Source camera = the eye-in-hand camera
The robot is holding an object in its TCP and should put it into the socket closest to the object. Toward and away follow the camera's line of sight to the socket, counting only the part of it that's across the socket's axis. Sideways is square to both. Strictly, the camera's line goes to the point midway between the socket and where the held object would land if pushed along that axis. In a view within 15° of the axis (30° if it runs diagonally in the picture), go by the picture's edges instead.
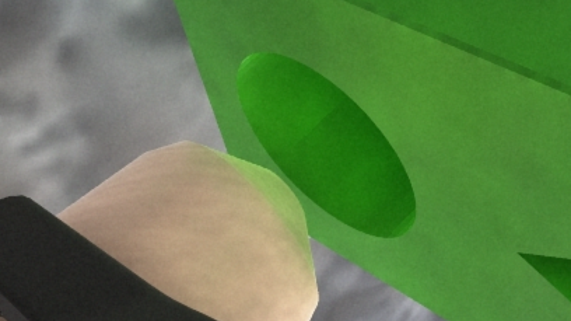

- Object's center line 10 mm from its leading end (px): (223, 244)
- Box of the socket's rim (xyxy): [236, 52, 415, 237]
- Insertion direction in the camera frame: [0.67, -0.59, 0.45]
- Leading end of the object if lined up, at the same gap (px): (268, 198)
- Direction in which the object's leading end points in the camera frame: [0.73, -0.56, 0.40]
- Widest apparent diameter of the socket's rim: 237 px
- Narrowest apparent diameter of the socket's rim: 100 px
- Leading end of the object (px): (280, 195)
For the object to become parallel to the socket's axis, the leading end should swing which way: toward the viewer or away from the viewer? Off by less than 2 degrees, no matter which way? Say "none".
Away
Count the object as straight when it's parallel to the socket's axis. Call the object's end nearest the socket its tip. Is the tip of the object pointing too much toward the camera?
Yes
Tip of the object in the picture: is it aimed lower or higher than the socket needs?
lower
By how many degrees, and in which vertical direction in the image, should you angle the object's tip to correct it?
4° up
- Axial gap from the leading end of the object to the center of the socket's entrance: 10.9 mm
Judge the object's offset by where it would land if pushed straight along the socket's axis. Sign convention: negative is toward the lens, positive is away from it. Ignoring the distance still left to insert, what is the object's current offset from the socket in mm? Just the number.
-3.8
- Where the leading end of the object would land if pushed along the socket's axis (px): (334, 143)
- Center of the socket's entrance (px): (322, 147)
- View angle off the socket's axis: 65 degrees
